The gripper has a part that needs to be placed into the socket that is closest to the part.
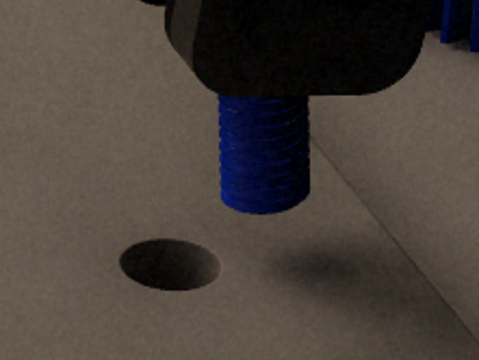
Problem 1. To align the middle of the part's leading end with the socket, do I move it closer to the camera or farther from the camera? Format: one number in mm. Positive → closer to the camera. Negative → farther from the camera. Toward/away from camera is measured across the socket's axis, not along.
3.6
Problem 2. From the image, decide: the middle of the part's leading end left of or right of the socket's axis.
right
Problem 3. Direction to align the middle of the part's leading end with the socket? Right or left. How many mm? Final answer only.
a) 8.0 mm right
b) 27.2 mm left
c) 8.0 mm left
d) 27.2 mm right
c
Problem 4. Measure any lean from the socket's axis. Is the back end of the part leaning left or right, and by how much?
Left, 5.5°
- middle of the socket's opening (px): (170, 263)
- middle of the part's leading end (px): (265, 192)
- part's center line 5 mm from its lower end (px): (264, 144)
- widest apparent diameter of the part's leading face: 90 px
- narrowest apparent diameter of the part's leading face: 45 px
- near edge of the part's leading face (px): (263, 215)
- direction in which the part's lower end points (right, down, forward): [0.01, 0.87, 0.48]
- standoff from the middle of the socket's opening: 6.1 mm
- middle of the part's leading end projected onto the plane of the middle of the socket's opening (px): (260, 251)
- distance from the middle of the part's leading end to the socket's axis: 8.7 mm
